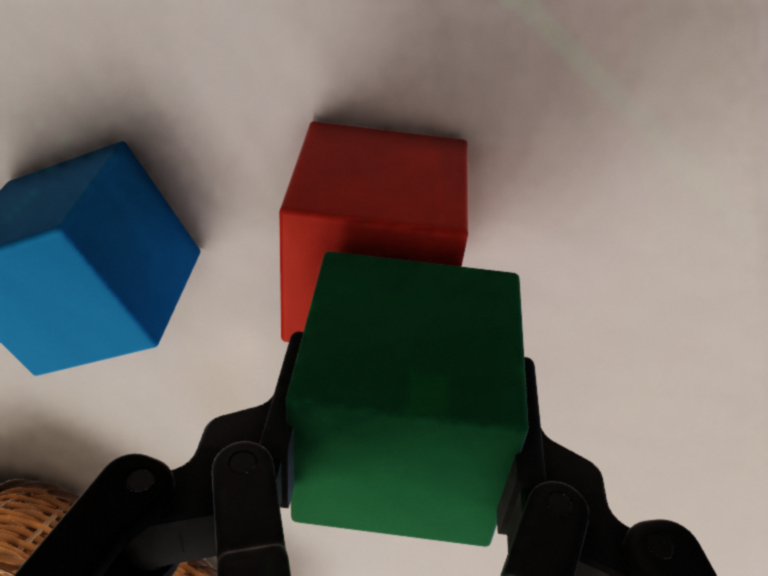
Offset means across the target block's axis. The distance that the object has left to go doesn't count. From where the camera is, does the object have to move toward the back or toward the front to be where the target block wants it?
front
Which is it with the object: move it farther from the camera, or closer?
Move it closer to the camera, 5 mm.
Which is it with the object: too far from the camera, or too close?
Too far from the camera, 5 mm.
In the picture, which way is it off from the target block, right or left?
right
